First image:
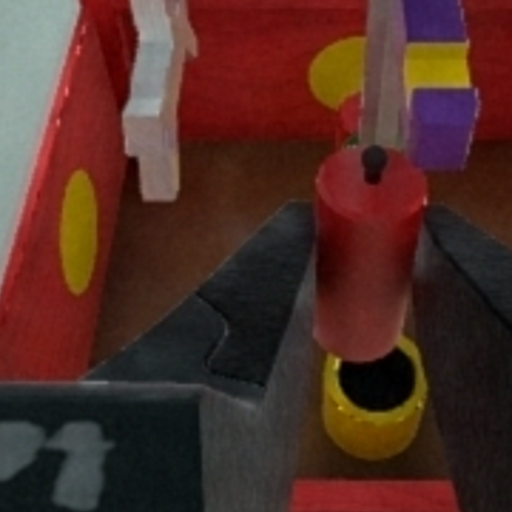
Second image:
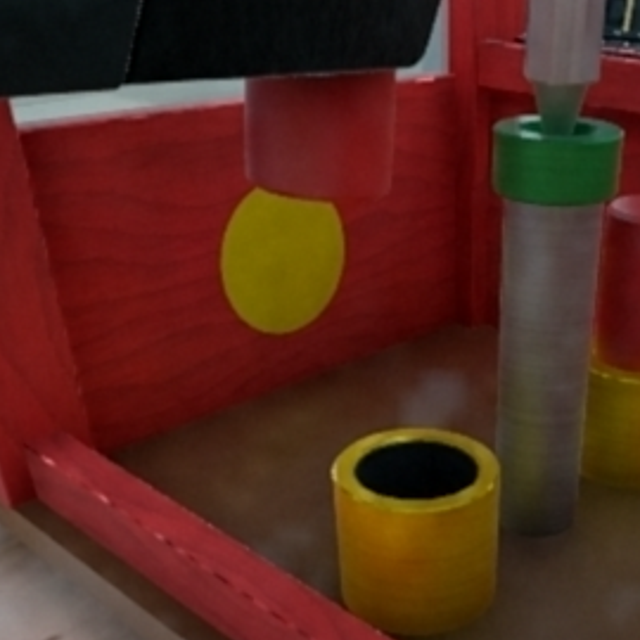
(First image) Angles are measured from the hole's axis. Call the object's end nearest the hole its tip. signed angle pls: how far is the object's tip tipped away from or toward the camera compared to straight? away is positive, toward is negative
-6°
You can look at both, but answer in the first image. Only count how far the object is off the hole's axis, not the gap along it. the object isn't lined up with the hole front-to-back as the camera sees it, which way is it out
forward, toward the camera
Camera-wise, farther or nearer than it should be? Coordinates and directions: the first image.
Nearer
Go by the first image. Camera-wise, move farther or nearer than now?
Farther
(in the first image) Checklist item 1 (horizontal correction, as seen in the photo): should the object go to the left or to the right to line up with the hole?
Right
